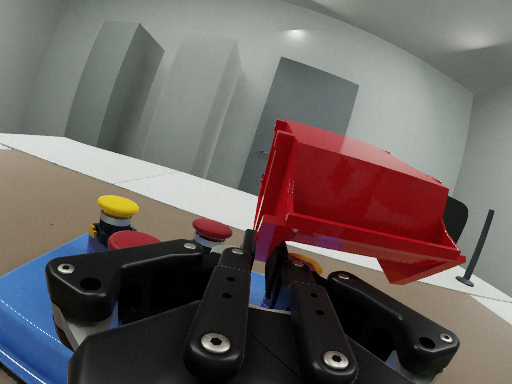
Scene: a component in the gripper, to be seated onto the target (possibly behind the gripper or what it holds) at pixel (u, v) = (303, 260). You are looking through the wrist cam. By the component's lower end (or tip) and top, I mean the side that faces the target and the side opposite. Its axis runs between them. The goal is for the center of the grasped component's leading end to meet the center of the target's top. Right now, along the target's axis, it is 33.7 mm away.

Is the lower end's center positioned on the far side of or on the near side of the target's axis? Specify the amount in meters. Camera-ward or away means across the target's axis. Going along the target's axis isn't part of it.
Can't tell exactly from this view: somewhere between 0.002 m to the near side and 0.010 m to the far side. A closer look or another angle would help.
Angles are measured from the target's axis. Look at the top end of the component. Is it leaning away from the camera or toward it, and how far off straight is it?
Toward the camera, 14 degrees
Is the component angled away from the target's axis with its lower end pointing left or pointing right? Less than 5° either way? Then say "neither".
neither
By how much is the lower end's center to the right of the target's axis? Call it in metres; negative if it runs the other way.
0.001
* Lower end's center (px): (318, 225)
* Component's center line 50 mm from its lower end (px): (336, 171)
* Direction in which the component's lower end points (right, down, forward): [-0.22, 0.91, 0.35]
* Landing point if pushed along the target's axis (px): (304, 259)
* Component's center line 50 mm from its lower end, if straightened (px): (337, 170)
